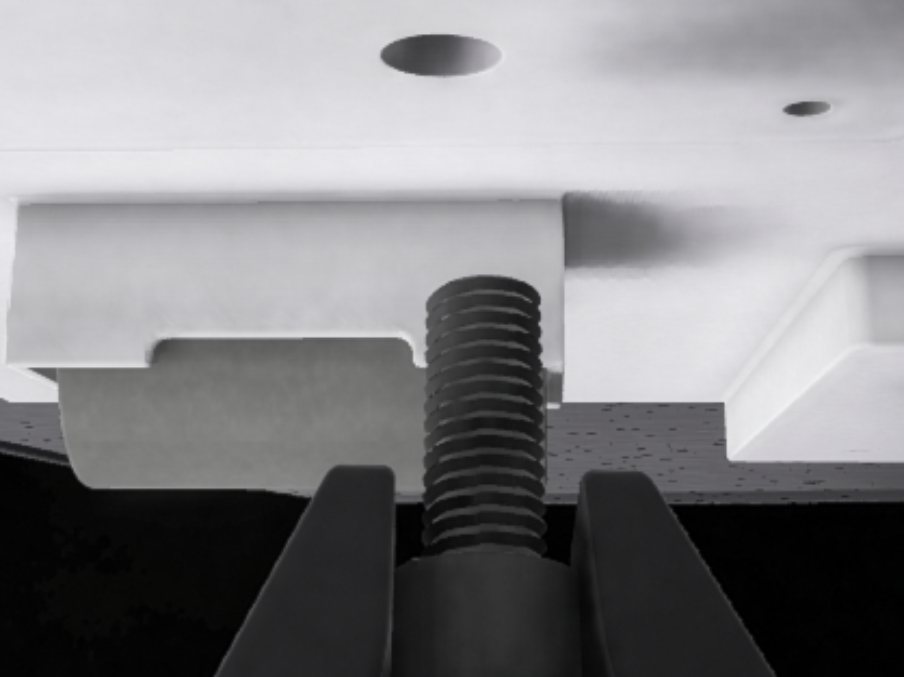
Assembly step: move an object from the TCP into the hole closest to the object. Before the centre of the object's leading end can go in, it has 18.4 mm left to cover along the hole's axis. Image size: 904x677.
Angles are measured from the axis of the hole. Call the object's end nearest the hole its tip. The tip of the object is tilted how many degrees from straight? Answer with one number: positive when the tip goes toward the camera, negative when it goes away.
-16°

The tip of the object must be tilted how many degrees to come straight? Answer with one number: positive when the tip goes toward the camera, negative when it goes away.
+16°

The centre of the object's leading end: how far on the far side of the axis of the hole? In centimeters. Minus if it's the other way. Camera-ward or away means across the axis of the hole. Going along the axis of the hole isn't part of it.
-0.03

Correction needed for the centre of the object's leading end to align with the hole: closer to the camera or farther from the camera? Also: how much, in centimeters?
farther, 0.03 cm
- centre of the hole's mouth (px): (441, 57)
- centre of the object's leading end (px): (483, 299)
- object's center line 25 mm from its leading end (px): (484, 655)
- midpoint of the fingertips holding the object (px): (464, 517)
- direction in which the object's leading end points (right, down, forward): [0.01, -0.86, 0.52]
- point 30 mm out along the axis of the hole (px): (437, 464)
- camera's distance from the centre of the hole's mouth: 11.5 cm
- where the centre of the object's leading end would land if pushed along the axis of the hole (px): (483, 56)
